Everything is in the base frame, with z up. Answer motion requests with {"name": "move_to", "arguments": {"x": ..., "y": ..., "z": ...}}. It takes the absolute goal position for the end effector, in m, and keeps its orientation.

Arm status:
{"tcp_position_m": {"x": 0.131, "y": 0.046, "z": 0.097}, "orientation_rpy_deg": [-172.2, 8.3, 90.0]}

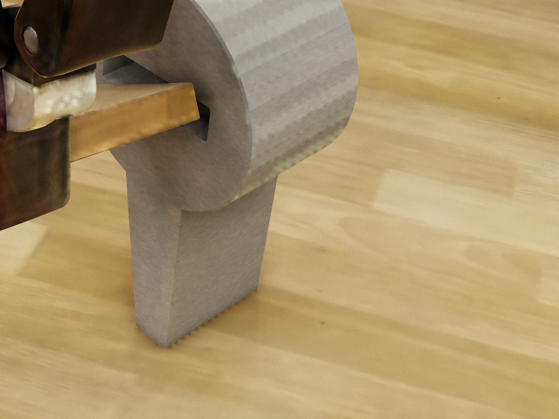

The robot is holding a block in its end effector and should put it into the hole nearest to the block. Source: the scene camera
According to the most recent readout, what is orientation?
[-172.2, 8.3, 90.0]
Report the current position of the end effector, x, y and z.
{"x": 0.131, "y": 0.046, "z": 0.097}
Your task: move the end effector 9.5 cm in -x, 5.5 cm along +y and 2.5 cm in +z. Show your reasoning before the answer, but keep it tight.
Now at {"x": 0.131, "y": 0.046, "z": 0.097}
Move by {"x": -0.095, "y": 0.055, "z": 0.025}
x: 0.131 - 0.095 = 0.036
y: 0.046 + 0.055 = 0.101
z: 0.097 + 0.025 = 0.122
=> {"name": "move_to", "arguments": {"x": 0.036, "y": 0.101, "z": 0.122}}
